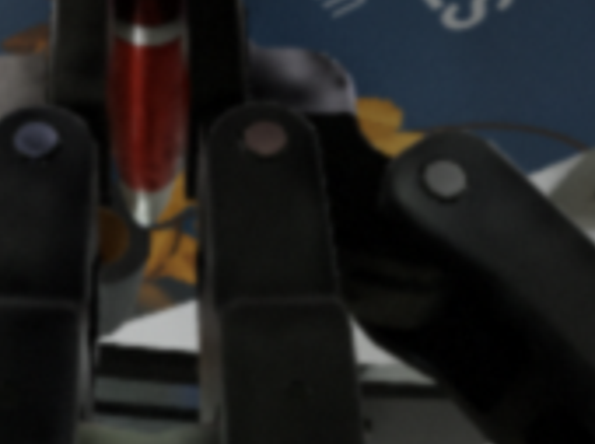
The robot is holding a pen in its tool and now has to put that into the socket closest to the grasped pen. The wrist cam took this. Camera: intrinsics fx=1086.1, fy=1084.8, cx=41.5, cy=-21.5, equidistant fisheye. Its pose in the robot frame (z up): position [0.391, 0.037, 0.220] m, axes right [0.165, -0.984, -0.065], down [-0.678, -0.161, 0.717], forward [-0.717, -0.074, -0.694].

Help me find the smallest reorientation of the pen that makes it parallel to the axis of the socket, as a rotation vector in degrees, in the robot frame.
[0, -1, -8]

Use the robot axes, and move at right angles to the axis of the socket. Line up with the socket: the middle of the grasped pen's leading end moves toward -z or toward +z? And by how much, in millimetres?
-z, 2 mm
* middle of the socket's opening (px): (95, 235)
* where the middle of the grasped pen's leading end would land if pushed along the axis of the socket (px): (138, 247)
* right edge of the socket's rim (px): (126, 242)
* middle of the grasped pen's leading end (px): (146, 217)
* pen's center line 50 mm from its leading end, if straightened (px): (193, 38)

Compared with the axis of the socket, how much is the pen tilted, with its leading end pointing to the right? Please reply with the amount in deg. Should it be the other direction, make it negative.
8

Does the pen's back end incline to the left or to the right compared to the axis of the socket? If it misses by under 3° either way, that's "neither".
left

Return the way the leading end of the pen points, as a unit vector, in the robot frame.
[-0.97, -0.24, 0.02]
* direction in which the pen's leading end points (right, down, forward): [0.07, 0.71, 0.70]

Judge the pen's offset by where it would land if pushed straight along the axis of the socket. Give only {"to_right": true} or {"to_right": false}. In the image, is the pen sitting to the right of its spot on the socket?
{"to_right": true}

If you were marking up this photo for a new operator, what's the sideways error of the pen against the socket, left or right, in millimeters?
Right, 8 mm

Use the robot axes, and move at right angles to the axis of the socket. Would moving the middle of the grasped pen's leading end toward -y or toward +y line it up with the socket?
+y
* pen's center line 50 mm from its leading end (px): (146, 29)
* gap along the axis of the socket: 11 mm
